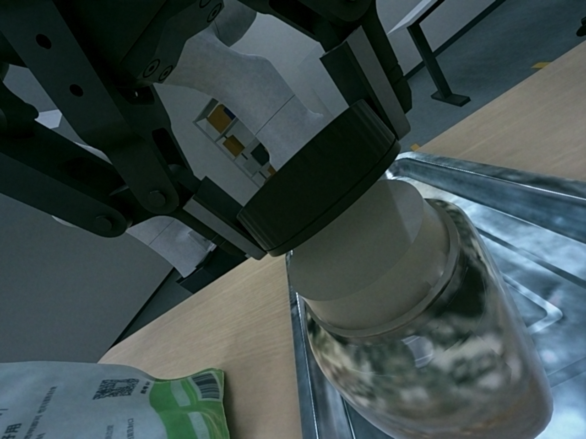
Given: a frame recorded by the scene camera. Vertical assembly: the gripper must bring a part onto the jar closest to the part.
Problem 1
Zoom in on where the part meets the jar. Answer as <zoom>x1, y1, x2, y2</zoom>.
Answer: <zoom>200, 110, 510, 420</zoom>
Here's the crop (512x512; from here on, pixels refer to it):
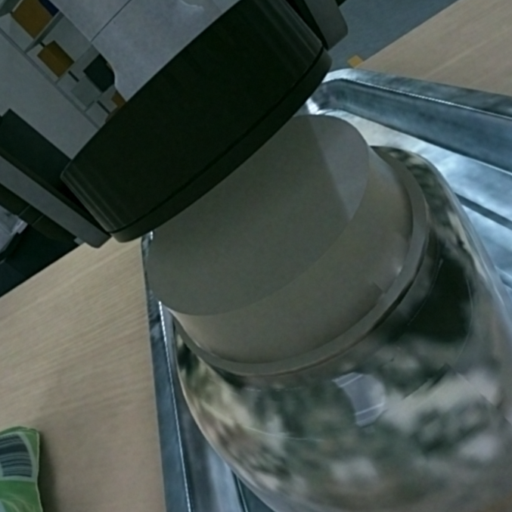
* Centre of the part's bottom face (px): [212, 150]
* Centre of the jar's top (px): [237, 201]
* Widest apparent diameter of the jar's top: 262 px
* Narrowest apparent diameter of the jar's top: 147 px
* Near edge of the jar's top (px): [299, 276]
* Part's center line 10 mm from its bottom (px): [185, 119]
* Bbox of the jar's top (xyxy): [146, 115, 368, 315]
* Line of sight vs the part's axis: 81.4°
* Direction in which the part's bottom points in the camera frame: [0.67, 0.73, 0.10]
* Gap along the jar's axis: 8 mm
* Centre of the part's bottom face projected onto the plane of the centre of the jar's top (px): [232, 173]
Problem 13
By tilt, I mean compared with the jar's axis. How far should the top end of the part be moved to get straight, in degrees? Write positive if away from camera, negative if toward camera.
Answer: -14.5°
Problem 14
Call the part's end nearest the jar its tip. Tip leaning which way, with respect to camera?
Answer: Toward the camera.
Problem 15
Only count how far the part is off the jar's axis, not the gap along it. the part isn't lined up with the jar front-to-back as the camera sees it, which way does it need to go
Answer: forward, toward the camera
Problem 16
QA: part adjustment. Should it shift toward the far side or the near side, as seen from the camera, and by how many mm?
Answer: Near side, 12 mm
